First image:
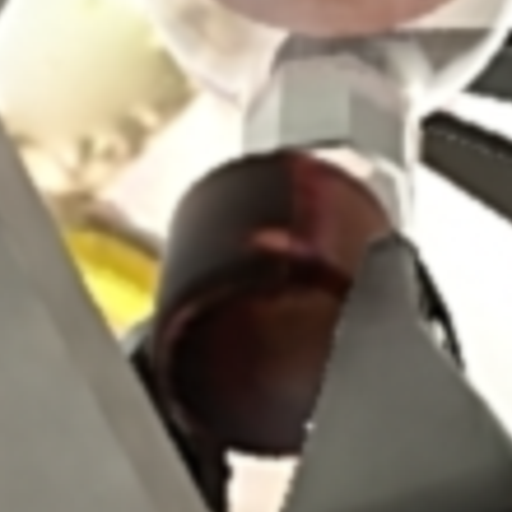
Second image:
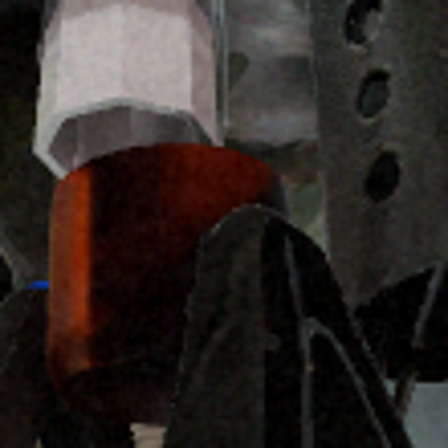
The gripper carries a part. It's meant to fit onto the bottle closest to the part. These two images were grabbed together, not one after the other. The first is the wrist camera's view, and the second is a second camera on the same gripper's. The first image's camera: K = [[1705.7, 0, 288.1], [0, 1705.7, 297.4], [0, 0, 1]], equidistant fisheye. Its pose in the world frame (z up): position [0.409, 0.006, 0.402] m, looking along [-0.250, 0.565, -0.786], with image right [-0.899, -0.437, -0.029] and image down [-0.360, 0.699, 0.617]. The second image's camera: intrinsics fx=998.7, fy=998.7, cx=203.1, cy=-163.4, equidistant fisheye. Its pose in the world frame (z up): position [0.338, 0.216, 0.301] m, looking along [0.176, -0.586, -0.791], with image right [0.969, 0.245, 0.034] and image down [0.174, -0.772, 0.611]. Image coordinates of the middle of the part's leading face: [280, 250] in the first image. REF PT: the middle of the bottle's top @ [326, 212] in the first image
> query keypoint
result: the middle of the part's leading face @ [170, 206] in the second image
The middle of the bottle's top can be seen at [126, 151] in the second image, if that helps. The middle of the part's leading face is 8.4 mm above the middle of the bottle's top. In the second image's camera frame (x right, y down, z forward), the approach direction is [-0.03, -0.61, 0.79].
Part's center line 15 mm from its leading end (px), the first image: [273, 325]
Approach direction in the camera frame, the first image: [0.03, -0.62, 0.79]
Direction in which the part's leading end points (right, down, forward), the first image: [0.05, -0.59, 0.81]
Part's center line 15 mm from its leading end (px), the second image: [176, 322]
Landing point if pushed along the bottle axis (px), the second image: [169, 147]
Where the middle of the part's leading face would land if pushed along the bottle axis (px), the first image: [283, 209]

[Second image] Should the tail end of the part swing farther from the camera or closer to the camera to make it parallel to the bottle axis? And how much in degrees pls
2° closer

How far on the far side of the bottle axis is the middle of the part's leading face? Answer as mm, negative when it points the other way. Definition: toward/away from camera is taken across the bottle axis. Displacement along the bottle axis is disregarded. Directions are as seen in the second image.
-1.0
